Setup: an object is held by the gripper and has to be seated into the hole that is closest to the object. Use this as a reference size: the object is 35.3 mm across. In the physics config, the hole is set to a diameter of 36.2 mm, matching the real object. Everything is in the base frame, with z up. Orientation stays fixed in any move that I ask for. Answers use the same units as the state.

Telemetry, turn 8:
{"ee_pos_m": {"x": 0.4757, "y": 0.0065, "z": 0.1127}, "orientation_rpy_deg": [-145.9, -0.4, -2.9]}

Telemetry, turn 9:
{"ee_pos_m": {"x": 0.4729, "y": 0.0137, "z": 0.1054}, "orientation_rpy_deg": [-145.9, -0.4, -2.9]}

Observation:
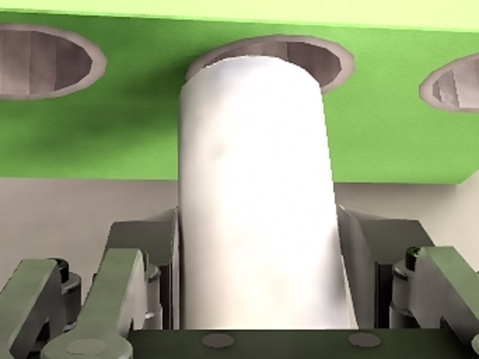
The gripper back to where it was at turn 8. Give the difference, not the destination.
{"x": 0.0028, "y": -0.0072, "z": 0.0073}

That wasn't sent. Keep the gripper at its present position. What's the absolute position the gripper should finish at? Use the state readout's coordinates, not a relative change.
{"x": 0.4729, "y": 0.0137, "z": 0.1054}

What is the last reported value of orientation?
[-145.9, -0.4, -2.9]
